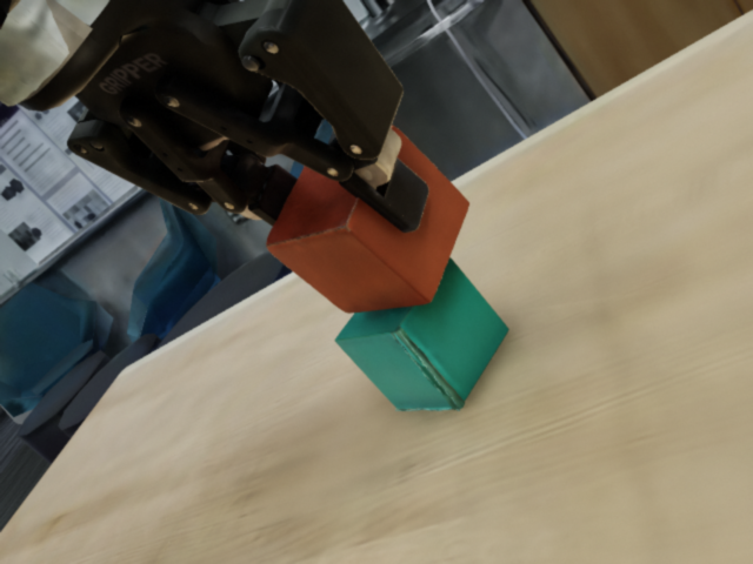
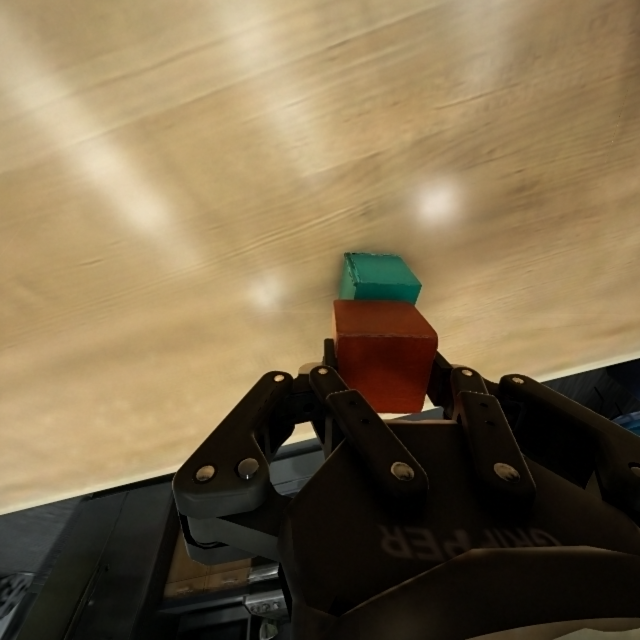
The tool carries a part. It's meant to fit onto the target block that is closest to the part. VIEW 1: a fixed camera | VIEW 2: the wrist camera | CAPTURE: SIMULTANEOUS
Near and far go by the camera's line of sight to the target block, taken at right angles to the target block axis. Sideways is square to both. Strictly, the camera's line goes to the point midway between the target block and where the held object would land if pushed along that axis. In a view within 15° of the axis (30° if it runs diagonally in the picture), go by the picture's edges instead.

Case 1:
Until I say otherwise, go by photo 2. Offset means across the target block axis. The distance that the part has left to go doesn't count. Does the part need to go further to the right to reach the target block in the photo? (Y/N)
Y

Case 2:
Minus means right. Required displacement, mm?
-14.4 mm

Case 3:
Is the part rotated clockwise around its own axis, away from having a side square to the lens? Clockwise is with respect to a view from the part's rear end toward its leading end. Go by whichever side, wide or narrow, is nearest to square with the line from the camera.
yes

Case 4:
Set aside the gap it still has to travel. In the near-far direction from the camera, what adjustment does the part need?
Move it nearer the camera.

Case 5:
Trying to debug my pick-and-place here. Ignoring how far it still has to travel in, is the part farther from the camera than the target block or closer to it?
Farther

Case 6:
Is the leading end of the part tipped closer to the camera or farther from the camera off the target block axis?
farther

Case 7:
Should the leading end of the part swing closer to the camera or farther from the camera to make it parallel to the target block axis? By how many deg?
closer, 14°

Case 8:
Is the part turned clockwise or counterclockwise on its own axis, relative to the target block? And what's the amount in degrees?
counterclockwise, 4°

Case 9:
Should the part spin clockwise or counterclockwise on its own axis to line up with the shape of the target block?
clockwise
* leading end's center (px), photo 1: [407, 260]
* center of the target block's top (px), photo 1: [390, 298]
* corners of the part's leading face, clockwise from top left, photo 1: [386, 222], [472, 202], [432, 304], [346, 315]
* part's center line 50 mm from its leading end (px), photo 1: [326, 185]
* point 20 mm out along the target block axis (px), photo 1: [360, 264]
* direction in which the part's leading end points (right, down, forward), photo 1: [0.65, 0.56, 0.52]
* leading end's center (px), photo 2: [367, 333]
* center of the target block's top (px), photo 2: [381, 311]
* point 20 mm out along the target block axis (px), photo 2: [390, 330]
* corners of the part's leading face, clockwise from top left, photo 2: [332, 298], [410, 300], [399, 364], [329, 362]
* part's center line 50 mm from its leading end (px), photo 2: [383, 377]
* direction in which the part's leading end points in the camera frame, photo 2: [0.00, -0.42, 0.91]
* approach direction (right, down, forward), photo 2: [-0.10, -0.60, 0.79]
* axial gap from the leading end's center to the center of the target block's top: 8.1 mm
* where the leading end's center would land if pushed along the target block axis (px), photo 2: [365, 326]
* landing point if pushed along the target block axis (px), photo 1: [419, 274]
